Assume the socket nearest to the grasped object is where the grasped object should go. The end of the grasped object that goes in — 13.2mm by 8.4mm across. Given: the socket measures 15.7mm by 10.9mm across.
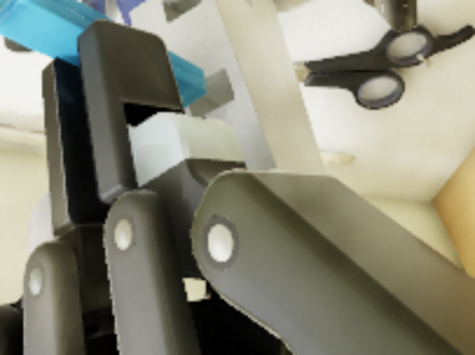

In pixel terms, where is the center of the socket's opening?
(209, 93)
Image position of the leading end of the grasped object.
(189, 92)
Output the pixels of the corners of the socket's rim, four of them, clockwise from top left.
(184, 89), (225, 67), (236, 98), (193, 121)
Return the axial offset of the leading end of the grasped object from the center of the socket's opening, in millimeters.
15.0
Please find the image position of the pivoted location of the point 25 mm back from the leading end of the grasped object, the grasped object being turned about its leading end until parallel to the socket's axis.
(131, 64)
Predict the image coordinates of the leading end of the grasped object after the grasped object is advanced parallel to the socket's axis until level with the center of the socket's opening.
(217, 106)
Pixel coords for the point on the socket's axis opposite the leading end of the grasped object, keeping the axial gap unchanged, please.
(181, 79)
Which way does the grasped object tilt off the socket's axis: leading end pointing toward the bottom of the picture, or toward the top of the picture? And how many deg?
0.1° down
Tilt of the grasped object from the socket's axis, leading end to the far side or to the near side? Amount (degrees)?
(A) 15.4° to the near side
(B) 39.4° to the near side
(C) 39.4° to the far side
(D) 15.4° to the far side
A
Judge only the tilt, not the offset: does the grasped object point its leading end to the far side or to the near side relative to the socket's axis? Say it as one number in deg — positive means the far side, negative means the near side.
-15.4
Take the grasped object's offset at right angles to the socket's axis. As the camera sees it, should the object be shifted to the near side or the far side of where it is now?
the far side
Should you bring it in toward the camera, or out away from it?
Out away from it
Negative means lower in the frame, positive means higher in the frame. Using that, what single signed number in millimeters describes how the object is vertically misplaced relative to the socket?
-2.2 mm
